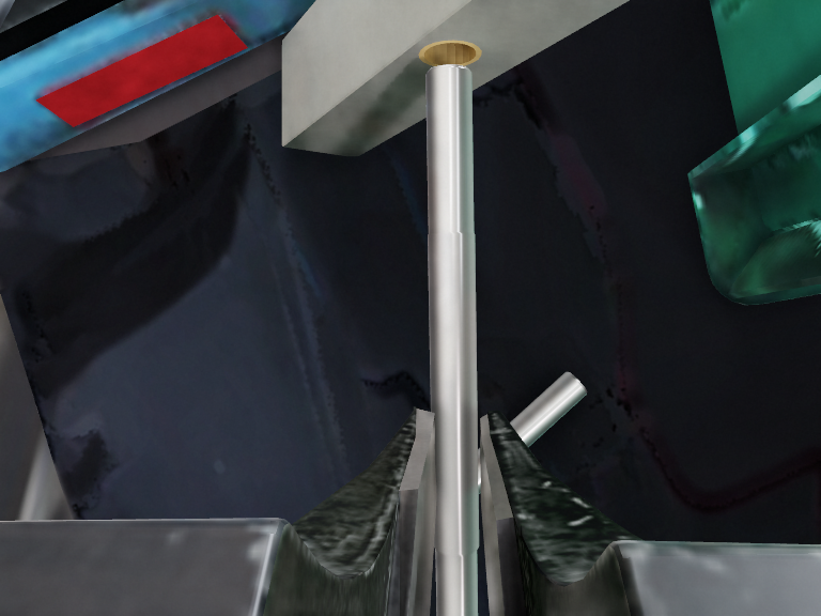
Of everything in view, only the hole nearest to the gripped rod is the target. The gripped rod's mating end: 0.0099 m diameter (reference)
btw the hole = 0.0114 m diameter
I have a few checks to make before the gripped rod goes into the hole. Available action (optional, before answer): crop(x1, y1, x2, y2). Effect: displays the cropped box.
crop(330, 0, 580, 250)
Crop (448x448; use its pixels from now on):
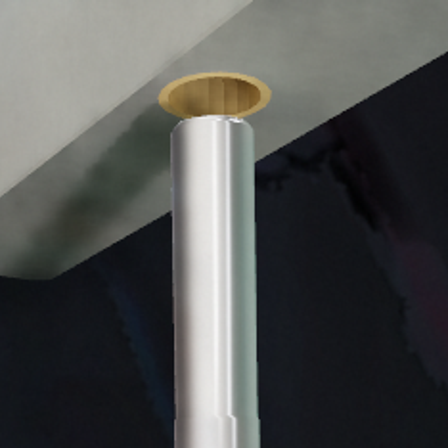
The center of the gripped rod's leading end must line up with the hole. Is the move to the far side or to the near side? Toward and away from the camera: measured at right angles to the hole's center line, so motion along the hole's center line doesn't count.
Far side
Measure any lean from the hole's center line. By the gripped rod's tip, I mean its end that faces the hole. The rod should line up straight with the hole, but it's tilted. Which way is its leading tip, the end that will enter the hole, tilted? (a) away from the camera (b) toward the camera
b
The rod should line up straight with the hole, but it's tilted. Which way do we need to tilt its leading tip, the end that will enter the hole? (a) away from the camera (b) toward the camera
a
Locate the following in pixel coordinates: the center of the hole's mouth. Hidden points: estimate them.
(214, 97)
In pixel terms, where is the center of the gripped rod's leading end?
(212, 125)
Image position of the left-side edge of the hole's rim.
(167, 99)
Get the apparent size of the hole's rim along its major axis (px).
93 px
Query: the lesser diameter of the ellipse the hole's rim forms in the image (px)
40 px
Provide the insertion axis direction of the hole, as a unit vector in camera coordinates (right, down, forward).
[-0.01, -1.00, 0.06]
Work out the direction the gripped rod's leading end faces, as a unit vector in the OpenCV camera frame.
[-0.02, -1.00, -0.06]
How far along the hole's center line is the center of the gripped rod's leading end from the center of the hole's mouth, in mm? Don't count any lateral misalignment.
4.9 mm
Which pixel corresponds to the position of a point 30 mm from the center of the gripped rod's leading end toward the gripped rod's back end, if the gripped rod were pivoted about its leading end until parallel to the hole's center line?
(215, 373)
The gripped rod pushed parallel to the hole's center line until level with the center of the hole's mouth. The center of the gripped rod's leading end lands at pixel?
(211, 85)
